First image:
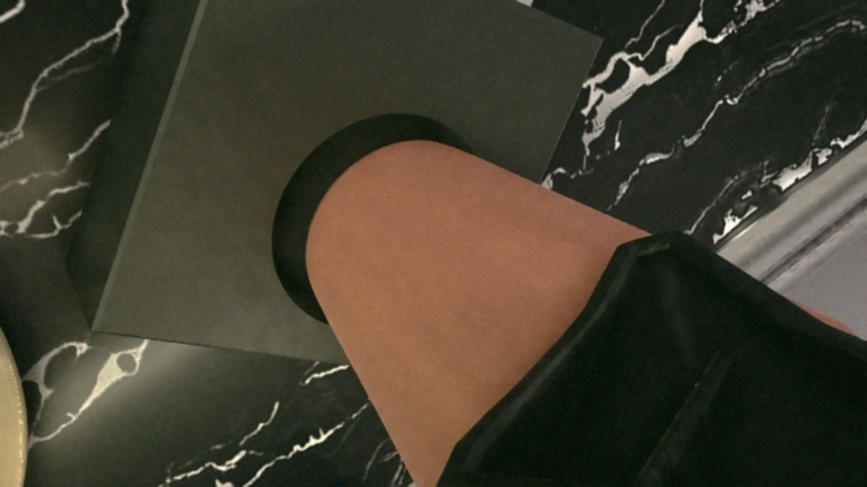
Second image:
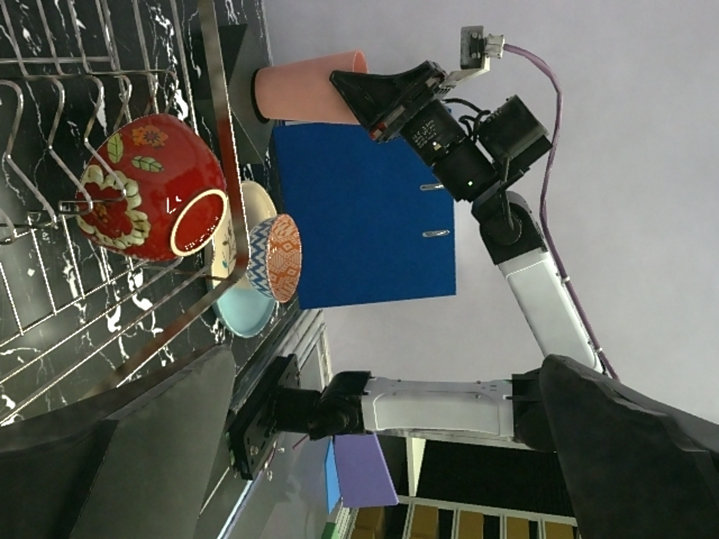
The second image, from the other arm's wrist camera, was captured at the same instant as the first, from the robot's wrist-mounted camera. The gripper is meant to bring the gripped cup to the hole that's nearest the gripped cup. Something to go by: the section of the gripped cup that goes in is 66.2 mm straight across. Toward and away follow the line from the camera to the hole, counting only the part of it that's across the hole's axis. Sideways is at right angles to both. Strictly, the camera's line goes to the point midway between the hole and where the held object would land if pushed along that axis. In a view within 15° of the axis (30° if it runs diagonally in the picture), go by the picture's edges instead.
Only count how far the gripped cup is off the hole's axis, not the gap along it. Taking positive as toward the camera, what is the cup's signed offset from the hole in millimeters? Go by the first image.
-6.9 mm

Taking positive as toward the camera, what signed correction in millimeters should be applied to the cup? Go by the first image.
+6.9 mm
